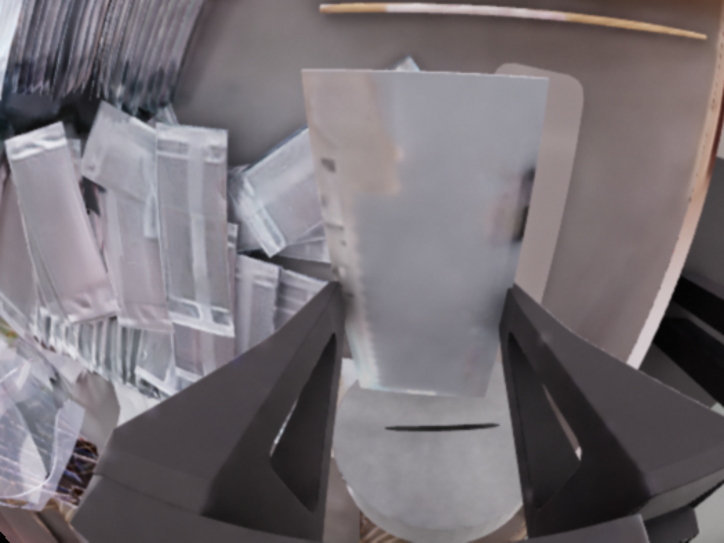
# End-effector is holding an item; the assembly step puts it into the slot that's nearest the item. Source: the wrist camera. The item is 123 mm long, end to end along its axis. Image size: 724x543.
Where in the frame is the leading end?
(422, 393)
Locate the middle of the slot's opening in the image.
(442, 428)
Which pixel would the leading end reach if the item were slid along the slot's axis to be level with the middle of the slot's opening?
(422, 423)
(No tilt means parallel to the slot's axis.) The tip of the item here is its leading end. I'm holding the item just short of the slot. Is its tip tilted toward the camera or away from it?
Away from the camera.
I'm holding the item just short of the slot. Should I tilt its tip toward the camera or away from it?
Toward the camera.
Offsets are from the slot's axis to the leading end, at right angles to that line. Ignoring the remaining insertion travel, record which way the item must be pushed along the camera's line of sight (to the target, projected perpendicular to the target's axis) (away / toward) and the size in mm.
Toward, 2 mm
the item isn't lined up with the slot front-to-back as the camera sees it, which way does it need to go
forward, toward the camera
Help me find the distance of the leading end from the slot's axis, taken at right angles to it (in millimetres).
9 mm
